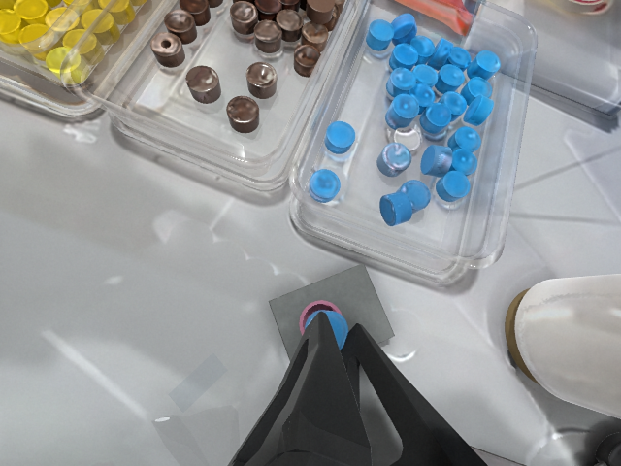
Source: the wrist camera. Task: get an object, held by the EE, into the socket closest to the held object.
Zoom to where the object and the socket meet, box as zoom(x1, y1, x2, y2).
zoom(290, 270, 390, 370)
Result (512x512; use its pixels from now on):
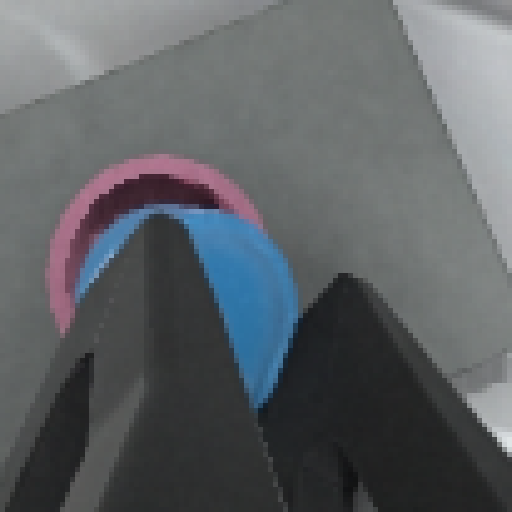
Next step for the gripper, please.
Tilt the object's back end 16 degrees left and 3 degrees up in the image, pivoting on its leading end. Shift the object 0.08 cm right and 0.25 cm up in the image. Then push it straight in.
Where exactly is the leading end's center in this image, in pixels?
(159, 301)
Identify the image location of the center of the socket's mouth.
(161, 273)
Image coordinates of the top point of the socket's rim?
(160, 173)
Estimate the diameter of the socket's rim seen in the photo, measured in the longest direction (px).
204
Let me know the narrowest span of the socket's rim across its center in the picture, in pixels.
191
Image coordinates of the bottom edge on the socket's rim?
(162, 377)
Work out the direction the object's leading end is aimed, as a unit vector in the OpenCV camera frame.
[-0.39, 0.16, 0.91]
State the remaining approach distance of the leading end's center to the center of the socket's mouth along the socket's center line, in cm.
Unclear from nearly end-on: probably 0.00 to 1.70 cm. A look from the side would help.
